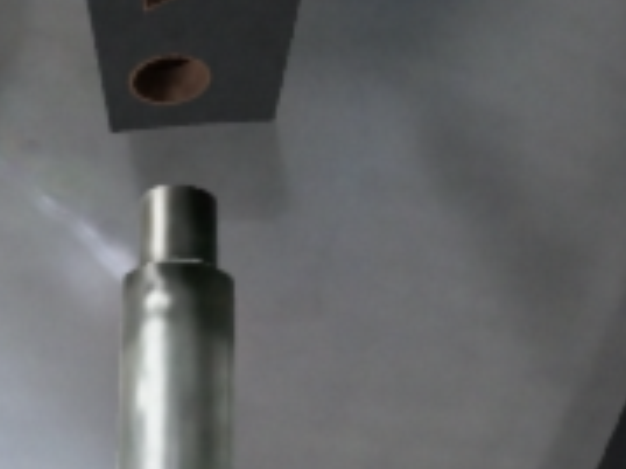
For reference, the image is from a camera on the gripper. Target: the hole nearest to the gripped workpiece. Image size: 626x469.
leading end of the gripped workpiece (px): (178, 203)
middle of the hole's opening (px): (169, 80)
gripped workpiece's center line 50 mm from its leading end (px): (176, 431)
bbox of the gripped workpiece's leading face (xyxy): [139, 184, 217, 220]
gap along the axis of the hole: 35.4 mm
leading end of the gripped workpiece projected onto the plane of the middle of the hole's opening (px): (160, 81)
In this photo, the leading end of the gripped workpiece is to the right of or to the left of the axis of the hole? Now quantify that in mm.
left, 2.3 mm
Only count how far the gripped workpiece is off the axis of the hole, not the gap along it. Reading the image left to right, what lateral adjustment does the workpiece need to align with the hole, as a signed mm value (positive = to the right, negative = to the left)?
+2.3 mm
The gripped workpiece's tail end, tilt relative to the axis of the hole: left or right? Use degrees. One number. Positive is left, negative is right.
7
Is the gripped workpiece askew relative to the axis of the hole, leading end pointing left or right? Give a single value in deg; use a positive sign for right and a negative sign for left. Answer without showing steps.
7
